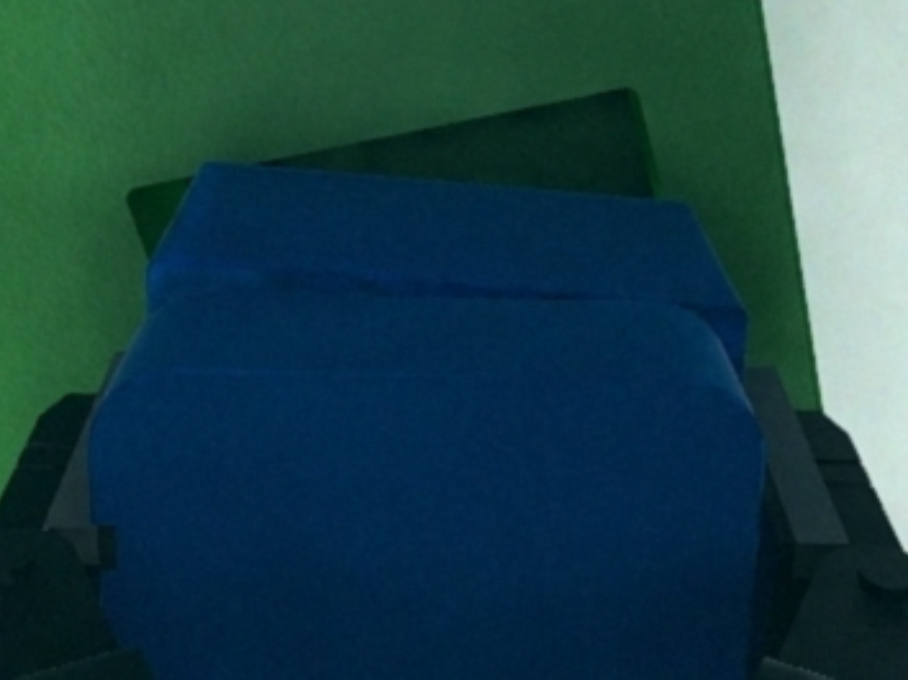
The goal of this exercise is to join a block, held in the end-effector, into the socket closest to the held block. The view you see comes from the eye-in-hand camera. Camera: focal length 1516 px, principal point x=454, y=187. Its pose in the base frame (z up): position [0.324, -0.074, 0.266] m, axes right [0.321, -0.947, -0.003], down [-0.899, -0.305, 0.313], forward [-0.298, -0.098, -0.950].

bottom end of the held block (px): x=441, y=388
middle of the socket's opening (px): x=443, y=355
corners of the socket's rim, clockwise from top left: x=126, y=189, x=664, y=79, x=739, y=509, x=247, y=600
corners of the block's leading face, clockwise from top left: x=204, y=158, x=717, y=202, x=657, y=597, x=185, y=562
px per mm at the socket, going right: 7.6
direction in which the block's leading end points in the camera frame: [-0.01, -0.29, 0.96]
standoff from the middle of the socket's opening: 2.5 mm
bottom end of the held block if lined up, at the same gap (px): x=443, y=363
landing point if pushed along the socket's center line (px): x=442, y=380
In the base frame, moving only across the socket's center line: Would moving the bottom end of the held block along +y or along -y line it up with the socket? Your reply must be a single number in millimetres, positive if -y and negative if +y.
-0.9
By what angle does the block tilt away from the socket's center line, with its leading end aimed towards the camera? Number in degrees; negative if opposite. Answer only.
-1
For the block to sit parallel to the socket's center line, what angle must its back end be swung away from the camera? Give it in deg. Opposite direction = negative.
1
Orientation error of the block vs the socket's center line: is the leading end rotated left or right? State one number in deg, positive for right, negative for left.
-1
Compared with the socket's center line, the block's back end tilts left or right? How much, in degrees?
1° right
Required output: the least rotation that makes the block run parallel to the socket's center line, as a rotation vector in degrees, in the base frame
[0, -1, 0]
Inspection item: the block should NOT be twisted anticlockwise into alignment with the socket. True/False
False
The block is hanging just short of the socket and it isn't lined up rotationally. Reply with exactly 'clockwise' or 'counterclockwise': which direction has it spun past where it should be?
clockwise
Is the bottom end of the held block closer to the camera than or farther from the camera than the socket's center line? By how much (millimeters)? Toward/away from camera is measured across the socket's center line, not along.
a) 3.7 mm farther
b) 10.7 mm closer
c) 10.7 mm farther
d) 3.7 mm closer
a
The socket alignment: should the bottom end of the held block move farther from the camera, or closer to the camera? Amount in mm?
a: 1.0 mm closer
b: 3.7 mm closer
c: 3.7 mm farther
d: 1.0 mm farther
b
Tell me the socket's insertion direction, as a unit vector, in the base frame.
[0.00, 0.00, -1.00]
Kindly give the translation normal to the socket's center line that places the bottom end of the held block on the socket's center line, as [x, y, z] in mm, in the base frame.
[3.5, 0.9, 0.0]
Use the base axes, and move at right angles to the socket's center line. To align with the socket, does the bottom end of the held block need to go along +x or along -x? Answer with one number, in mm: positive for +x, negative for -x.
3.5
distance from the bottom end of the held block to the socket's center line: 3.7 mm
